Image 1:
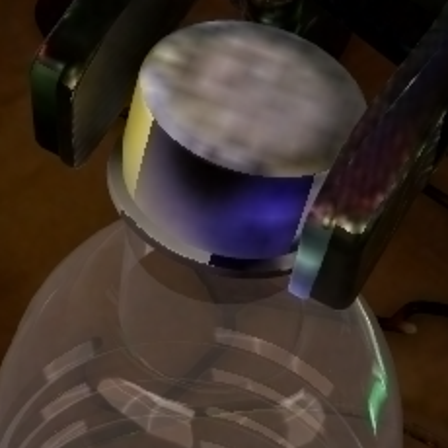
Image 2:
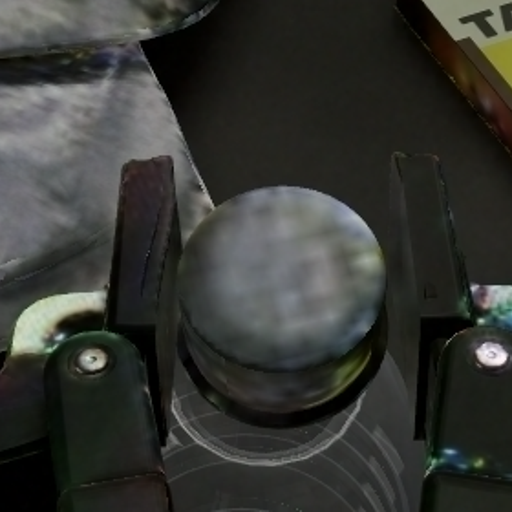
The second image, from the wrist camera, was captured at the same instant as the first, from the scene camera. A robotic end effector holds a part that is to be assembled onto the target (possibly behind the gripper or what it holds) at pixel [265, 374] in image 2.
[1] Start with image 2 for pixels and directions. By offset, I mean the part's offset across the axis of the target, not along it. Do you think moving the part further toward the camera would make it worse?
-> Yes
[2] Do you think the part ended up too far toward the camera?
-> Yes
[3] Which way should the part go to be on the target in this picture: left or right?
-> left
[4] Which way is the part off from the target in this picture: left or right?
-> right
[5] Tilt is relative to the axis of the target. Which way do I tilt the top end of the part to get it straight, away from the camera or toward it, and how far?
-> Away from the camera, 10 degrees
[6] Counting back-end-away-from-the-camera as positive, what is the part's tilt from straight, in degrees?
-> -10 degrees
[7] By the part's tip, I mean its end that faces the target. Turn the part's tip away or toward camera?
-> toward
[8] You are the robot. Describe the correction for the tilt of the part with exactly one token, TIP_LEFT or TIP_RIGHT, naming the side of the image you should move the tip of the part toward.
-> TIP_LEFT
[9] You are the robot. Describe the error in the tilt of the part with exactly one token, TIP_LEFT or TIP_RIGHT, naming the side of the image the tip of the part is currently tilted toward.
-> TIP_RIGHT
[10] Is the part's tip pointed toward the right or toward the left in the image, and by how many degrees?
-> Toward the right, 3°
